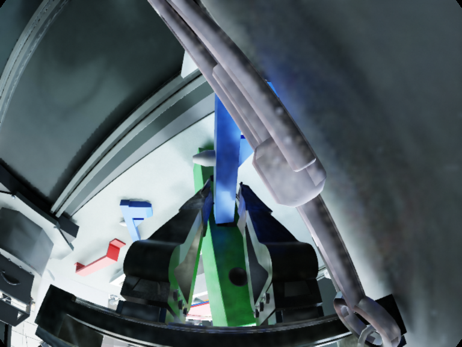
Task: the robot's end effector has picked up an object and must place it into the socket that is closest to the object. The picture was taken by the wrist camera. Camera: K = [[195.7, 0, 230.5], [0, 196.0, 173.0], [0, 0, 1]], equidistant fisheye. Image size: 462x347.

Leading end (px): [223, 217]
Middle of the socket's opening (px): [225, 219]
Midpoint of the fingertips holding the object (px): [224, 190]
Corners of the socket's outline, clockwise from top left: [215, 212], [232, 213], [235, 226], [217, 226]
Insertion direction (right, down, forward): [-0.30, 0.76, 0.58]
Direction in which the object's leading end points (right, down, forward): [-0.05, 0.84, 0.55]
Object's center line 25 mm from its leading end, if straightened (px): [233, 196]
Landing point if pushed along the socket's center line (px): [221, 221]

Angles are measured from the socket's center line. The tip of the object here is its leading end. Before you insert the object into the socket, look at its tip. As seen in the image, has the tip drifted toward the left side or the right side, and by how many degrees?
The right side, 15 degrees

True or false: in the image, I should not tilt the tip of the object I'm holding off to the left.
False

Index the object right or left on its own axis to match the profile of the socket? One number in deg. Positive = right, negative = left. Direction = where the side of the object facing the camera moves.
+2

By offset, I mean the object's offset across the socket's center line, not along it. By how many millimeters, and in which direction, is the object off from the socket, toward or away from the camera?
3.3 mm toward the camera

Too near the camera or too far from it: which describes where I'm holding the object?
Too near the camera.
